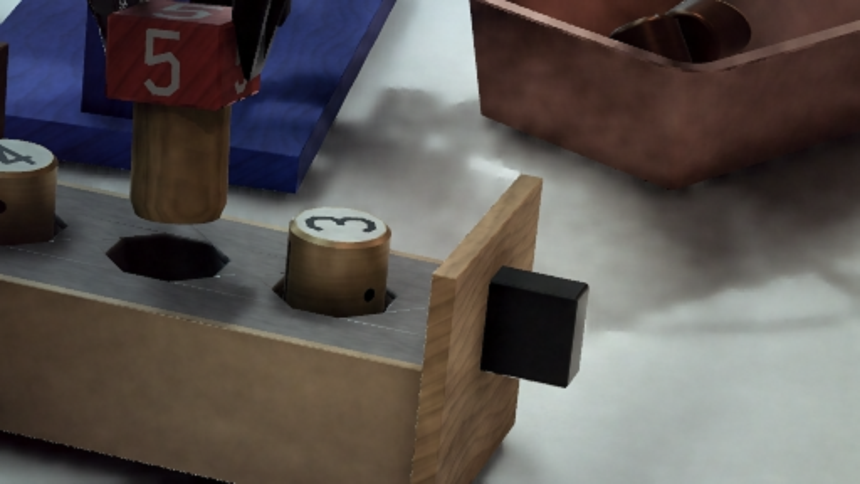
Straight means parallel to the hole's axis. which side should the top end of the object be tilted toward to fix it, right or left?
right
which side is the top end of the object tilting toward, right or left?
left
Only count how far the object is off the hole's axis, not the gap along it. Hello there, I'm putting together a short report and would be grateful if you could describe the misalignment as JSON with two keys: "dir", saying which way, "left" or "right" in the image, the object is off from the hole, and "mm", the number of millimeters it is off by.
{"dir": "right", "mm": 1.7}
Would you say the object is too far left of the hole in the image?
No
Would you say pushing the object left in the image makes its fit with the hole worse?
No
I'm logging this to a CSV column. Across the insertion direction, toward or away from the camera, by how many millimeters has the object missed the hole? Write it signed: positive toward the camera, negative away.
-1.7
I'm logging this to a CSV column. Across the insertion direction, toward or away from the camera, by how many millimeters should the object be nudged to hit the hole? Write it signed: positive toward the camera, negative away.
1.7
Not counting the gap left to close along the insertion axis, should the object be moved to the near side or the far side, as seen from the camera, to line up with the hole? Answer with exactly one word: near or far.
near
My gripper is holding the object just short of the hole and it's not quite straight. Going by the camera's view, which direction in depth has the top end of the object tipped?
Away from the camera
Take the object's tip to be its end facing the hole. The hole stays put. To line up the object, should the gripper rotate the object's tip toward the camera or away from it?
Rotate the tip 10° away from the camera.
